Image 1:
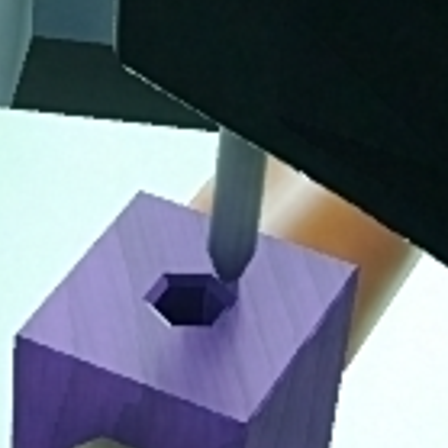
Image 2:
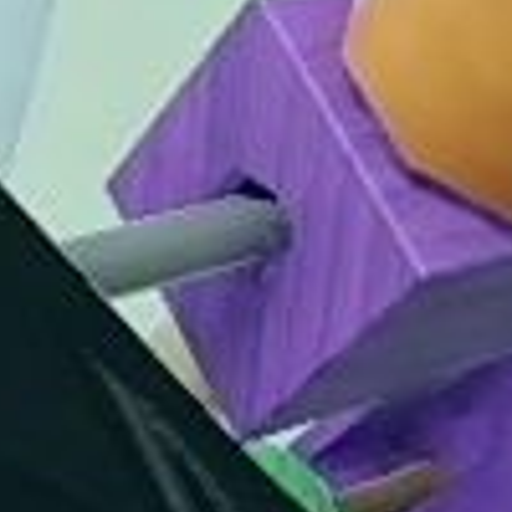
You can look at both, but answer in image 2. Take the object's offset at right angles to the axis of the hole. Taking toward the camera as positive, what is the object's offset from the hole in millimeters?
4.4 mm
